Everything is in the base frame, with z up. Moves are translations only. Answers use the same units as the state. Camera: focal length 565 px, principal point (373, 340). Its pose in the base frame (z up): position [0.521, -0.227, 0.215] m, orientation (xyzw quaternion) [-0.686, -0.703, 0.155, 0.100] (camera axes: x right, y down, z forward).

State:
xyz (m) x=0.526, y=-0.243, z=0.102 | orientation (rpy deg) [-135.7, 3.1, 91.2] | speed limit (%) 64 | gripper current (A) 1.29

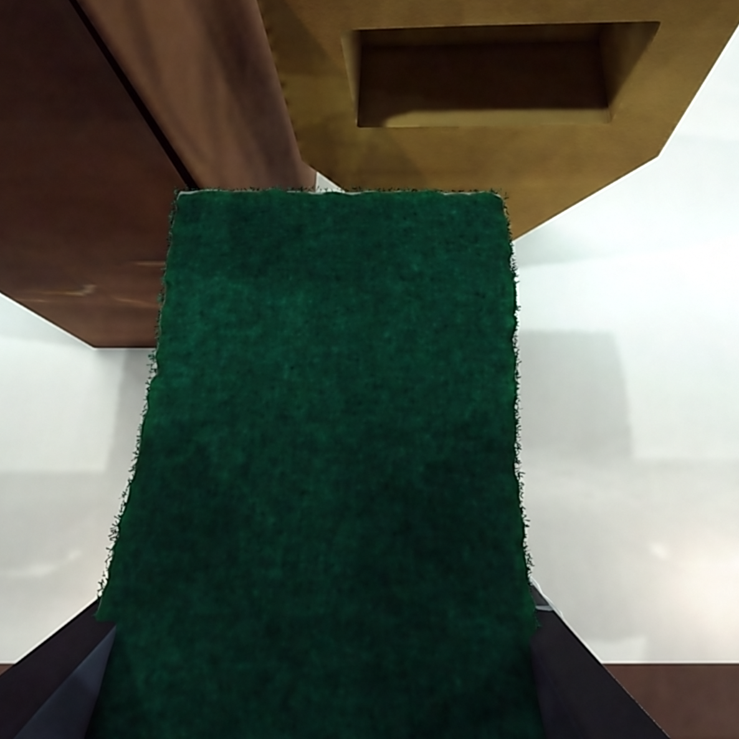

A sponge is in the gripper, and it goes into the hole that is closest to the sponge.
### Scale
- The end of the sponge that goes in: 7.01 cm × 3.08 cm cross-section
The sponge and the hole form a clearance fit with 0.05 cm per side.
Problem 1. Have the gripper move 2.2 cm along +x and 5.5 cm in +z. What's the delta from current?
x=0.022, y=0.000, z=0.055
